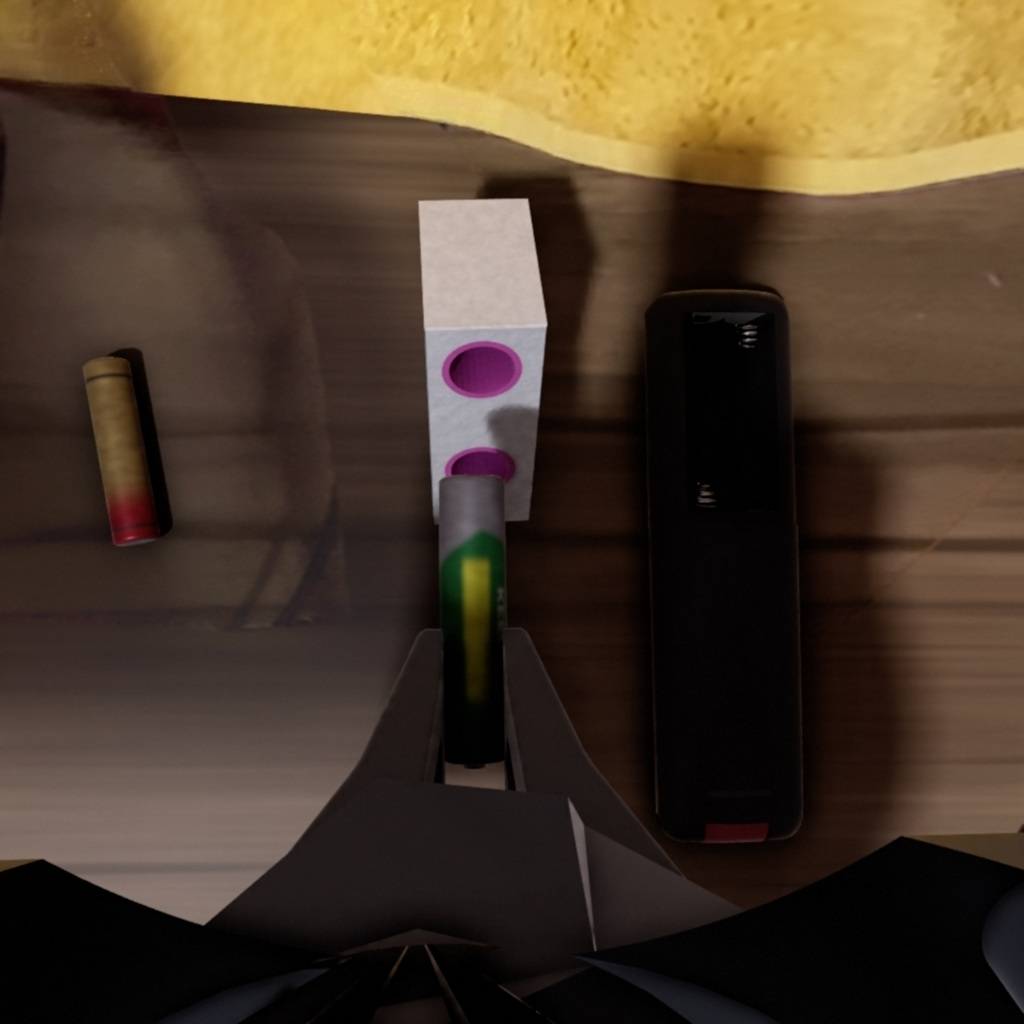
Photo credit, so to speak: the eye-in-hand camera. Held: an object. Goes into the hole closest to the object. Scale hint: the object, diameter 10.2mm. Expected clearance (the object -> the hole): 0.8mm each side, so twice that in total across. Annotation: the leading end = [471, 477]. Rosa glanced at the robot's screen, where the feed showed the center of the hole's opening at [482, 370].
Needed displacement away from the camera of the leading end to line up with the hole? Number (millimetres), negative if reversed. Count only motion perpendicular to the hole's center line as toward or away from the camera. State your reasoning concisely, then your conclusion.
Leading end at [471, 477], hole at [482, 370]
Gap along the axis ≈ 28.0 mm
Pushed straight in, it lands at [461, 350]
Its miss has a component of 21.8 px toward the camera
Scale that way ≈ 4.07 px/mm
Offset = 21.8 / 4.07 = 5.4 mm
Final answer: +5.4
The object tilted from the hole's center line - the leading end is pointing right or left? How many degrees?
4° right
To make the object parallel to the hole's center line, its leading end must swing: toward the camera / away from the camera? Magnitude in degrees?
31° away
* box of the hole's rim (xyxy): [448, 346, 515, 393]
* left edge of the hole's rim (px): [448, 373]
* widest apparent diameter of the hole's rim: 67 px
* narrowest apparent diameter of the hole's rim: 47 px
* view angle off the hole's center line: 46°
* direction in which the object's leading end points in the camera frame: [-0.02, -1.00, 0.09]
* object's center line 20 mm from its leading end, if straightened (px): [480, 586]
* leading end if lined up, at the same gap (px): [493, 496]
